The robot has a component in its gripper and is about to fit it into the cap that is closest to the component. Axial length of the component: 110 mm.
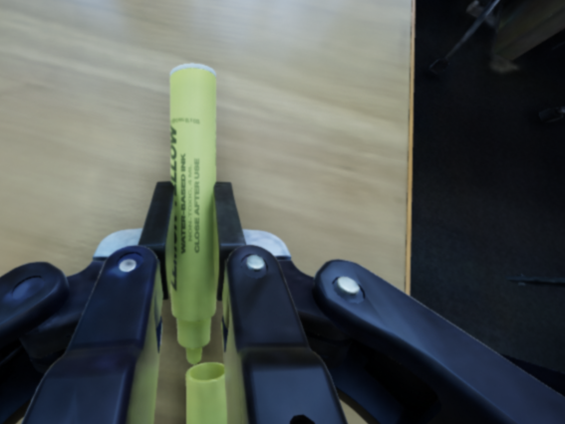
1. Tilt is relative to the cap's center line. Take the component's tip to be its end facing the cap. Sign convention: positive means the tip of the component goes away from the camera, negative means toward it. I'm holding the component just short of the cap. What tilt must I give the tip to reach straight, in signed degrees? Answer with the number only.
-13

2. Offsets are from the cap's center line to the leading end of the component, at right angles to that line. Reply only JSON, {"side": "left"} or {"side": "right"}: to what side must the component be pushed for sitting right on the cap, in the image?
{"side": "right"}

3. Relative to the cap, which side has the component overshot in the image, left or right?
Left

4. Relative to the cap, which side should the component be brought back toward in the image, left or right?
Right

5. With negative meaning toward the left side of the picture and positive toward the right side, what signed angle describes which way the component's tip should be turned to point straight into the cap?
+4°
